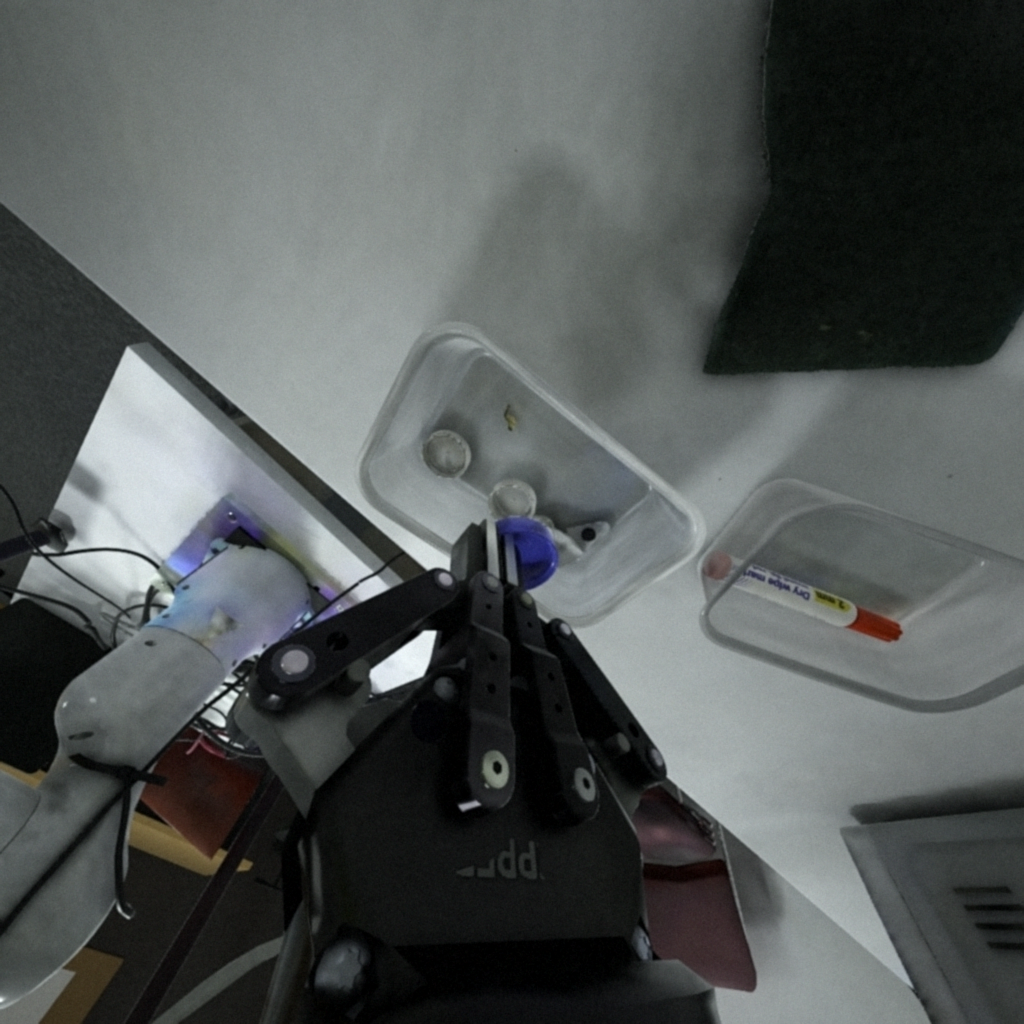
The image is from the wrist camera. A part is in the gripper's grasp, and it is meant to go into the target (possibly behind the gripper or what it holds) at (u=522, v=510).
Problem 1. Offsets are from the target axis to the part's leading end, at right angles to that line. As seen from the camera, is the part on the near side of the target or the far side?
far

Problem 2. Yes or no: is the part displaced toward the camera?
No

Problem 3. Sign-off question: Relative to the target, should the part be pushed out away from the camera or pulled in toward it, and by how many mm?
In toward the camera, 11.6 mm

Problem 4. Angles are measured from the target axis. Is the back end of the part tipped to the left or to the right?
right
